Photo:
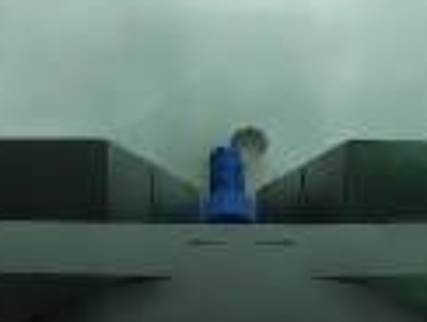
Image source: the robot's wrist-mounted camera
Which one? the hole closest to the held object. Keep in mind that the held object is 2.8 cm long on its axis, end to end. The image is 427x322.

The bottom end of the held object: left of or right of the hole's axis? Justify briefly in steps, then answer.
Leading end at [225, 159], hole at [249, 144]
Gap along the axis ≈ 1.5 mm
Pushed straight in, it lands at [225, 156]
Its miss has a component of 24.4 px left
Scale that way ≈ 4.21 px/mm
Offset = 24.4 / 4.21 = 5.8 mm
Final answer: left

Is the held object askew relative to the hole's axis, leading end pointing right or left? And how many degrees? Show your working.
Leading end at [225, 159]
20 mm back along its center line: [227, 212]
If it were straight, that would be at [227, 211]
The difference has a component of 0.1 px right
At about 4.69 px/mm, that's 0.1 / 4.69 = 0.0 mm
Its rear end leans asin(0.0 / 20) = 0° that way
Final answer: 0°

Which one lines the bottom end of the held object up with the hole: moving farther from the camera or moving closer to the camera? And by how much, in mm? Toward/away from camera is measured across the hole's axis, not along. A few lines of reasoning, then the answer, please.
Leading end at [225, 159], hole at [249, 144]
Gap along the axis ≈ 1.5 mm
Pushed straight in, it lands at [225, 156]
Its miss has a component of 10.3 px farther from the camera
Scale that way ≈ 3.54 px/mm
Offset = 10.3 / 3.54 = 2.9 mm
Final answer: 2.9 mm closer
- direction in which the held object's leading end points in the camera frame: [-0.09, -0.58, 0.81]
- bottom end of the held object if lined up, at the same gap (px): [249, 147]
